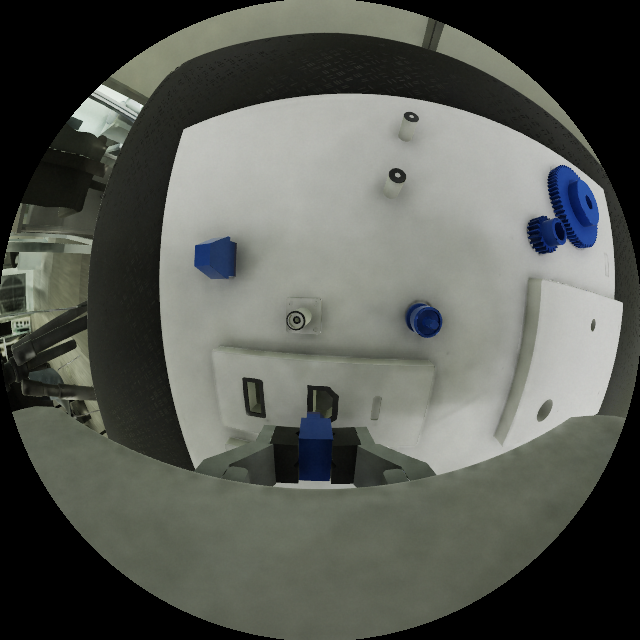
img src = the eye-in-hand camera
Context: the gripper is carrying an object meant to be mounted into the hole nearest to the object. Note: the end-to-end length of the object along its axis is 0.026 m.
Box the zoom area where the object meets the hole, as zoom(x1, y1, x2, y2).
zoom(250, 340, 370, 460)
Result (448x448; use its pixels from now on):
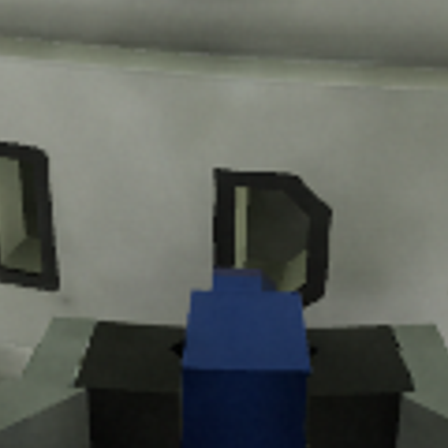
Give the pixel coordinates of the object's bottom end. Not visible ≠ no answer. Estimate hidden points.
(242, 325)
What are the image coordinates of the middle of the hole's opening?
(270, 249)
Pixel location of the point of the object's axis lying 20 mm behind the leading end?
(242, 419)
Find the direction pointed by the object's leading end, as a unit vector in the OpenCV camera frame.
[-0.02, -0.05, 1.00]
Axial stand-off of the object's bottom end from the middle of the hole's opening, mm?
12.1 mm
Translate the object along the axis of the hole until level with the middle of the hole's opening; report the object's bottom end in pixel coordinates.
(256, 275)
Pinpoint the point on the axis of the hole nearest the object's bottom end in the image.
(257, 298)
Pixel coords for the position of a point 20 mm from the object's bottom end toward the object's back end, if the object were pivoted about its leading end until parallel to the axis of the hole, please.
(212, 431)
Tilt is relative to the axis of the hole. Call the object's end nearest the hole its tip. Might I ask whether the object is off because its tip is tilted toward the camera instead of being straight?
No
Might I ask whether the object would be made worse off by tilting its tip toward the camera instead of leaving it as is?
No
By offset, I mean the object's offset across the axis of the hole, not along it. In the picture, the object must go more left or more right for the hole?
More right
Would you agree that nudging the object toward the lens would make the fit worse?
No
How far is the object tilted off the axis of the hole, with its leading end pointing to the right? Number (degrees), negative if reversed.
-8
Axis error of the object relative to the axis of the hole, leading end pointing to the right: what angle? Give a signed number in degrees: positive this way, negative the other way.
-8
